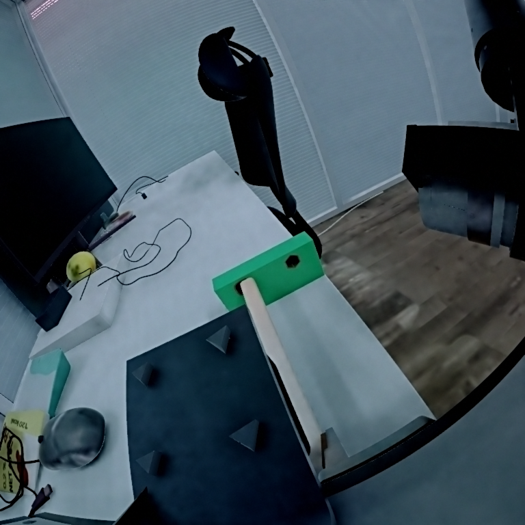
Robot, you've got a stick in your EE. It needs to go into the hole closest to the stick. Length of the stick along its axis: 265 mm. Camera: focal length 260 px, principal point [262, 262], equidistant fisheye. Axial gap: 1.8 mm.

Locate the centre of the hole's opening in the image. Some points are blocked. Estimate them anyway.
[244, 286]

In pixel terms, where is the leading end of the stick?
[248, 284]

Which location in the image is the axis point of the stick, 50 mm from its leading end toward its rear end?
[262, 322]

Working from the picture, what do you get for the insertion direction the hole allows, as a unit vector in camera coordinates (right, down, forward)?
[-0.26, -0.49, 0.83]

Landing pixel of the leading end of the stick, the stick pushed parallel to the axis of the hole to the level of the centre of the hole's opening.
[247, 283]

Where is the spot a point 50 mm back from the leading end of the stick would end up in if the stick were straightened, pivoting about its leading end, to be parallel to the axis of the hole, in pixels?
[262, 321]

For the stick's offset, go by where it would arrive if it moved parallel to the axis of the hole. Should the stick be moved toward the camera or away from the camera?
away from the camera

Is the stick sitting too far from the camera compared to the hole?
No

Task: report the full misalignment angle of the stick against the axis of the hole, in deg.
1°

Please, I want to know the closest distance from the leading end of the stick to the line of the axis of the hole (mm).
5 mm
